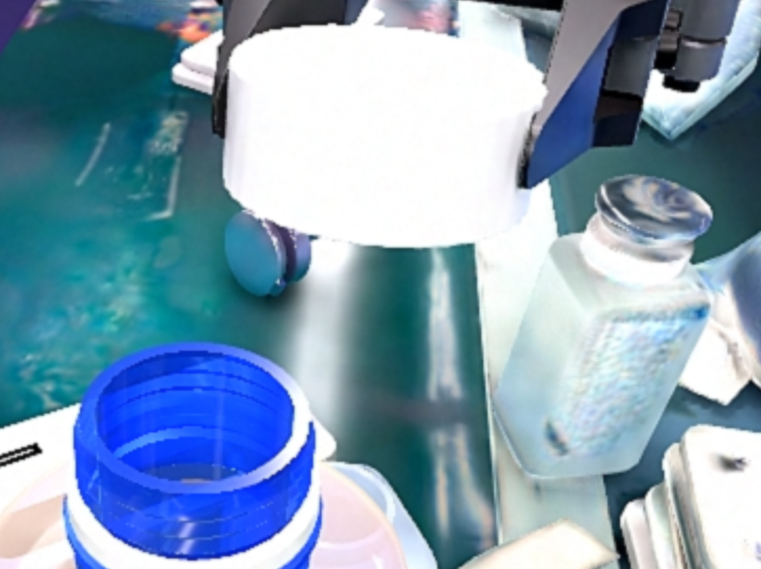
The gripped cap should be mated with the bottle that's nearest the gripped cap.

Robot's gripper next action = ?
Tilt the gripped cap's upper end 9 degrees nearer to the camera, pivoting on its lower end. Shift the gripped cap 20.1 mm to the left and 10.2 mm nearer to the camera. Then slide it straight on.
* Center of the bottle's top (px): (195, 411)
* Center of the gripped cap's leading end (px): (375, 187)
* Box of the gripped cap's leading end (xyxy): [223, 138, 528, 249]
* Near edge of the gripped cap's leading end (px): (381, 248)
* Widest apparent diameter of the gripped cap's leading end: 306 px
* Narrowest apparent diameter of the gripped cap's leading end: 107 px
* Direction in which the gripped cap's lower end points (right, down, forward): [-0.07, 0.86, 0.51]
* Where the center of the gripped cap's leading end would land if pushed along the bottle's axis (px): (349, 375)
